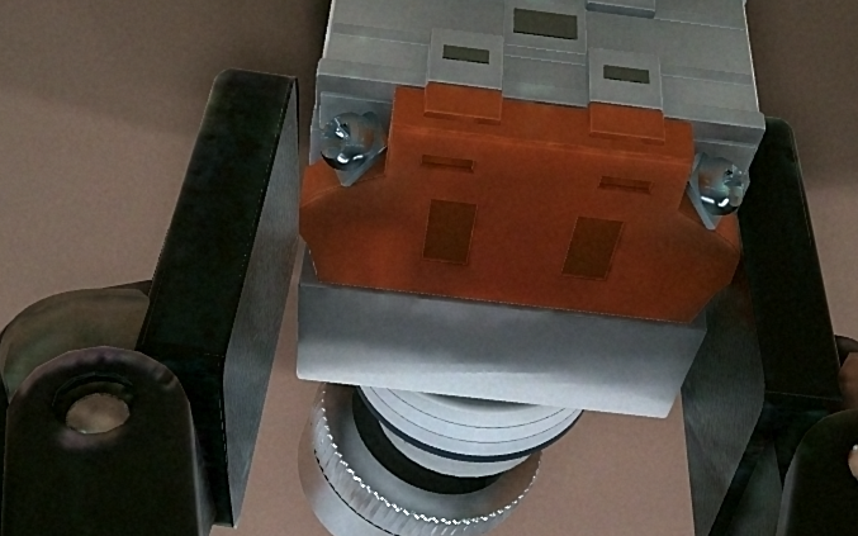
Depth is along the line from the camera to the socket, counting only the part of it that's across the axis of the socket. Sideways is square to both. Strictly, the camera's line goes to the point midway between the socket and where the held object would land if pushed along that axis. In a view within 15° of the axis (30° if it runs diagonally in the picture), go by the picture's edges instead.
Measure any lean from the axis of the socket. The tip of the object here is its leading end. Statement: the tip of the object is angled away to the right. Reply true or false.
true
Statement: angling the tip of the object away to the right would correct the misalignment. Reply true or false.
false
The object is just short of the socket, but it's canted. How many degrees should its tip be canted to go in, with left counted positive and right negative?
+12.2°
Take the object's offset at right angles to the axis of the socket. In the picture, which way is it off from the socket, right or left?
right
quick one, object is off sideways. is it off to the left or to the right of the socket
to the right
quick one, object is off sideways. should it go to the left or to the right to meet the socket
to the left
